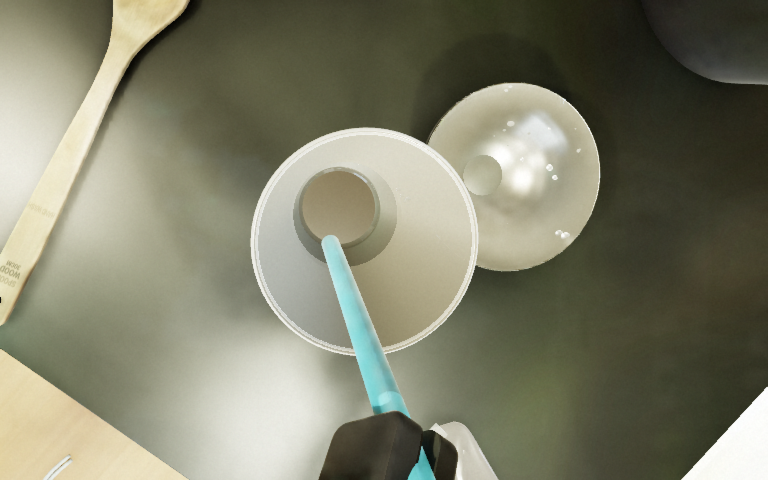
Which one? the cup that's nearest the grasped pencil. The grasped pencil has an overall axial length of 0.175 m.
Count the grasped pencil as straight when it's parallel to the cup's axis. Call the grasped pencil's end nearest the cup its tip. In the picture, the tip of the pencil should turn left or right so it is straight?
right

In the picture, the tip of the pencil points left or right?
left

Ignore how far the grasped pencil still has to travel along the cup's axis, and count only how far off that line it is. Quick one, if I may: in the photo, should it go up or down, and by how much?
Down, 2 mm

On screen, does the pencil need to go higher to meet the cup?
No

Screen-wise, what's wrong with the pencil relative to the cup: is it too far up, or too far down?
It's too far up on the screen.

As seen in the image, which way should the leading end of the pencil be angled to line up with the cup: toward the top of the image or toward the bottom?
bottom

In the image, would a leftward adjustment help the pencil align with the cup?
No
